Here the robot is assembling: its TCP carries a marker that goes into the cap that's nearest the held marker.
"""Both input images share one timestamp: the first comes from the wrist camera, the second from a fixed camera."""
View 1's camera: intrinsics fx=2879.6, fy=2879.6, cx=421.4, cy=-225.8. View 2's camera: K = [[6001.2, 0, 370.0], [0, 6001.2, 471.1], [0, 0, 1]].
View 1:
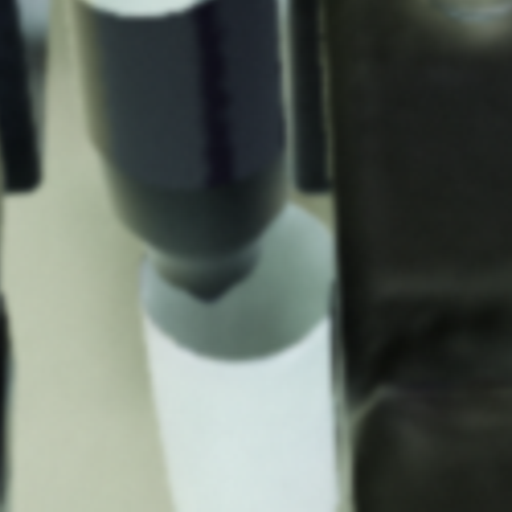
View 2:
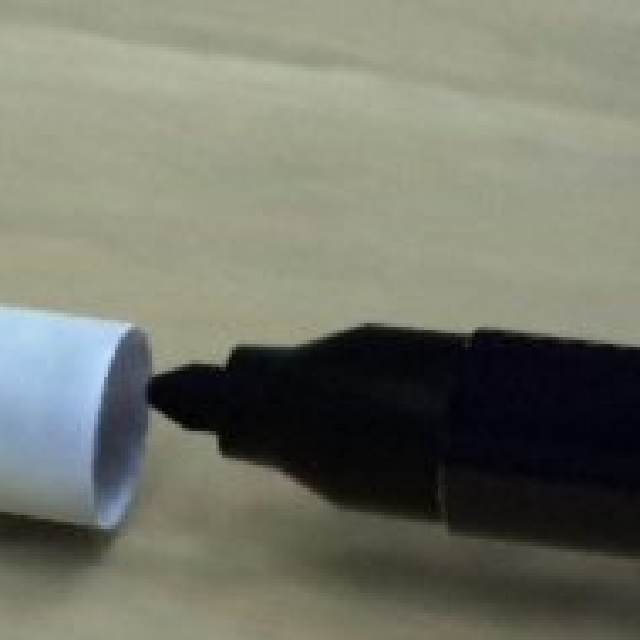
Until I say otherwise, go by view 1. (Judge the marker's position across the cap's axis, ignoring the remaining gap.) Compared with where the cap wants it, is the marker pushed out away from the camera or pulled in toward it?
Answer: Pulled in
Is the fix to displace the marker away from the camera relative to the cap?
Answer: Yes
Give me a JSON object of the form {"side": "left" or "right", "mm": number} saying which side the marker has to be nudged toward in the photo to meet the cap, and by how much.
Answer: {"side": "right", "mm": 2.3}
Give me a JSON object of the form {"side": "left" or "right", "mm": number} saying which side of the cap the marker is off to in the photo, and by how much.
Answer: {"side": "left", "mm": 2.3}
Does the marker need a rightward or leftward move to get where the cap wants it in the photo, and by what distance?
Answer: Rightward, 2.3 mm
